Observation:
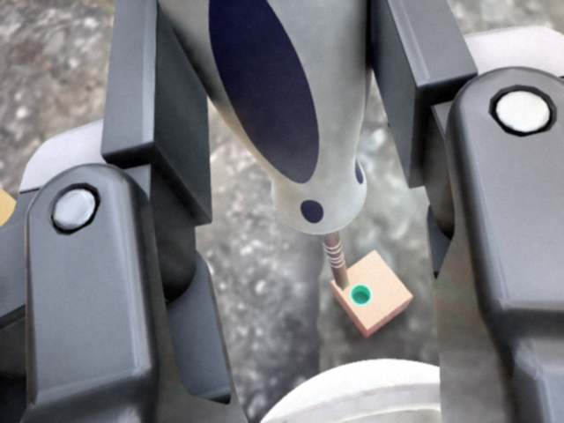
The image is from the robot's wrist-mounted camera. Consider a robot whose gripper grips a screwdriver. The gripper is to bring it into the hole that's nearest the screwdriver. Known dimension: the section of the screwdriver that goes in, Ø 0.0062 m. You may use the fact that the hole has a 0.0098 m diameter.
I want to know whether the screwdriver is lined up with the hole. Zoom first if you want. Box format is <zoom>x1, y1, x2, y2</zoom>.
<zoom>280, 240, 380, 340</zoom>
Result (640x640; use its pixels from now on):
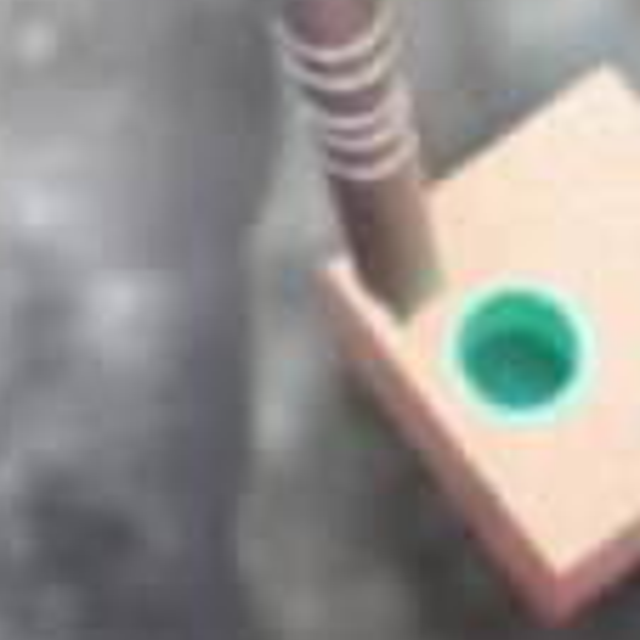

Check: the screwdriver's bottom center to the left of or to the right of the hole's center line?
Left

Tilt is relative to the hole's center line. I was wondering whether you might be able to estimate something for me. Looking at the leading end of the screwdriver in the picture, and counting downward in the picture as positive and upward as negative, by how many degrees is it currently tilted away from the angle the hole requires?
+4.2°

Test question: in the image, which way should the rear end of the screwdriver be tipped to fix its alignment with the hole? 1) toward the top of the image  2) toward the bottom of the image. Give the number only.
2

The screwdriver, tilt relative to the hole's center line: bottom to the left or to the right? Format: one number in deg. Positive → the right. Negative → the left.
2.2

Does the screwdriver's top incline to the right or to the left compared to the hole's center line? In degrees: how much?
Left, 2.2 degrees

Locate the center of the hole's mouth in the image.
[518, 349]

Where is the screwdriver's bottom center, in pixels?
[409, 312]

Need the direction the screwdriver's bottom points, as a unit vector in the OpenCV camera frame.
[0.18, 0.41, 0.89]

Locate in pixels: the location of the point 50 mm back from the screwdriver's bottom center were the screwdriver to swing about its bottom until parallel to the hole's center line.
[389, 156]

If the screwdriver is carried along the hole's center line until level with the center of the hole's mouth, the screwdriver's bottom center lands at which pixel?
[415, 355]

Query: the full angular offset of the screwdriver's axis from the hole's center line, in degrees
4.8 degrees

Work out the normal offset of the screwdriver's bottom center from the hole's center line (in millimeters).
8.3 mm
